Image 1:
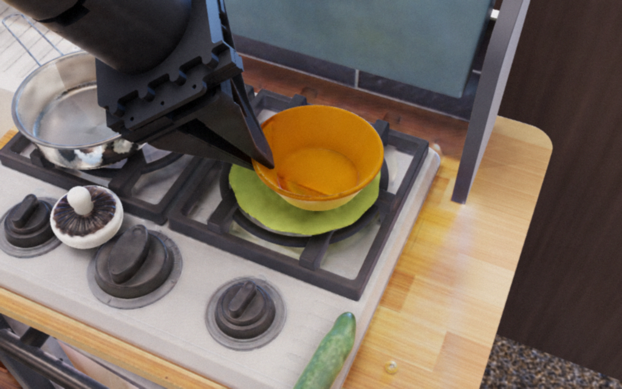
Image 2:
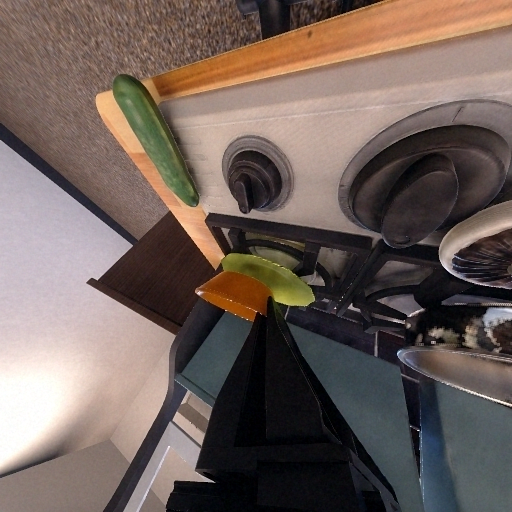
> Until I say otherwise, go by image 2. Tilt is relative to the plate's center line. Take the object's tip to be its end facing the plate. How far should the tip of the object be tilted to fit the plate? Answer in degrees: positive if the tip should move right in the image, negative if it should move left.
+4°
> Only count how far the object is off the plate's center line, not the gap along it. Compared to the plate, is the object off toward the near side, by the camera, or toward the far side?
Toward the near side, 8.1 mm.
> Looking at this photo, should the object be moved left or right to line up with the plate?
It should be moved right.
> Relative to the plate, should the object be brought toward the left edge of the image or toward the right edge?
It should be brought toward the right edge.
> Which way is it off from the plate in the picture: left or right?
Left
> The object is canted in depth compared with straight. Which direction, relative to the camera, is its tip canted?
Toward the camera
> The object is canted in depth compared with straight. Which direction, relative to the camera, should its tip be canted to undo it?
Away from the camera
